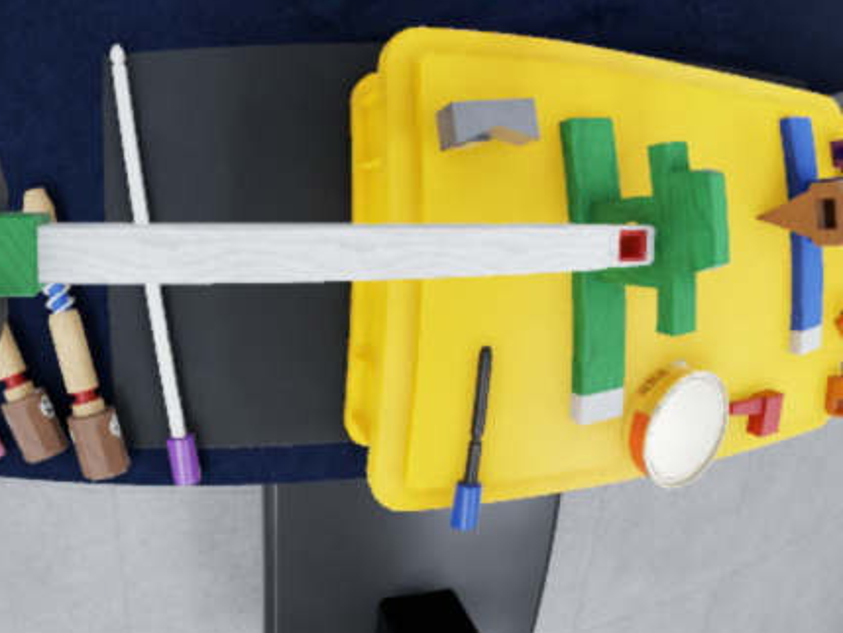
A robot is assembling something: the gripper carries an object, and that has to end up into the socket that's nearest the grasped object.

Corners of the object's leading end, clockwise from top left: (635, 226), (655, 227), (654, 262), (633, 259)
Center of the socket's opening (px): (825, 214)
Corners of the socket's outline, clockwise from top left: (815, 199), (834, 197), (836, 229), (817, 229)
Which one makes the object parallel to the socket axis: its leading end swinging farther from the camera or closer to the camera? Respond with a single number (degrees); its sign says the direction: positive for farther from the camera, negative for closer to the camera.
-10.1
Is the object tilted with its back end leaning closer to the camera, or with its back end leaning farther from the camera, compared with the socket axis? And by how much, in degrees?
10.1° closer
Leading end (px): (644, 243)
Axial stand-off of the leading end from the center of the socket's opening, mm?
Can't tell exactly at this size: roughly 132 to 175 mm. A closer look would settle it.
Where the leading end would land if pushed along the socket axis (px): (823, 214)
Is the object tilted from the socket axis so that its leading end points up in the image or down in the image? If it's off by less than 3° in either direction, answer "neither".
Down
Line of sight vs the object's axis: 40.6°
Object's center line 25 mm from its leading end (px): (611, 244)
